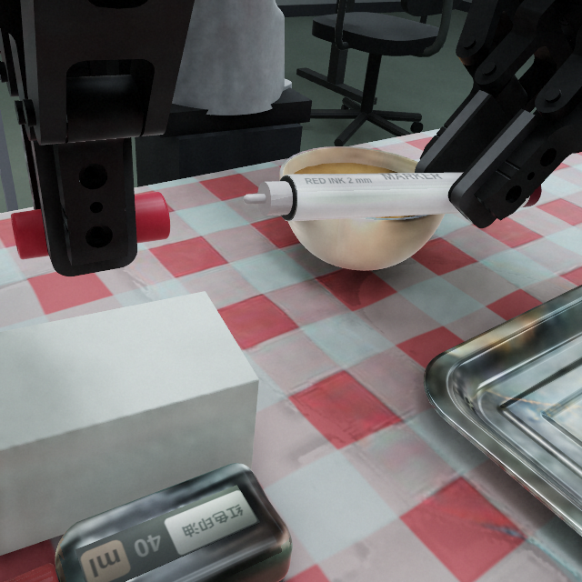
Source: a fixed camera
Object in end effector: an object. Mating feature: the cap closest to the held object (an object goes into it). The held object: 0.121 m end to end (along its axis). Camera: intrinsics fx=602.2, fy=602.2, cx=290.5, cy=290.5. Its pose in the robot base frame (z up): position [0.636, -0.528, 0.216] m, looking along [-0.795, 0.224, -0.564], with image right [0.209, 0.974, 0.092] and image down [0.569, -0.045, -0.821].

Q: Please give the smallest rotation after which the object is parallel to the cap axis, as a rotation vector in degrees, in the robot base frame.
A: [5, 1, 3]
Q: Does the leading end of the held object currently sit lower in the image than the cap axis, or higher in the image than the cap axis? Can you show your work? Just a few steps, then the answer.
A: Leading end at (243, 199), cap at (163, 215)
Gap along the axis ≈ 24.5 mm
Pushed straight in, it lands at (165, 210)
Its miss has a component of 4.5 px up in the image
Scale that way ≈ 3.48 px/mm
Offset = 4.5 / 3.48 = 1.3 mm
Final answer: Higher
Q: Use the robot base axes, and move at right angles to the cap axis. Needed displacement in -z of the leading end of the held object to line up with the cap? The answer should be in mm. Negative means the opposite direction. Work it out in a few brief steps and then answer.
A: Move down in the image ≈ 1.3 mm, along [0.46, 0.13, -0.88]
Move away from the camera ≈ 3.4 mm, along [-0.85, -0.23, -0.48]
z: 1.3 × -0.88 + 3.4 × -0.48 = -2.8 mm
Final answer: 2.8
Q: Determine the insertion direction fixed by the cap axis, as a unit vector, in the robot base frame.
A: [0.27, -0.96, 0.00]
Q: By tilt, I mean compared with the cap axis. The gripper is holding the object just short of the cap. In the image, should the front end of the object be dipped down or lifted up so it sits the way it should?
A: down
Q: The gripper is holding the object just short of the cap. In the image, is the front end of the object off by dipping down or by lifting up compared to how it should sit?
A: up
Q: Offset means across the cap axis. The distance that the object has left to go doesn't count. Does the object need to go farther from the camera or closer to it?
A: Farther from the camera, by 3.4 mm.
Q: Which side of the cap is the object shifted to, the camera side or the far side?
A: The camera side, 3.4 mm.
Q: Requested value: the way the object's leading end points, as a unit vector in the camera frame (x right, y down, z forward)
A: [-0.90, 0.09, -0.43]
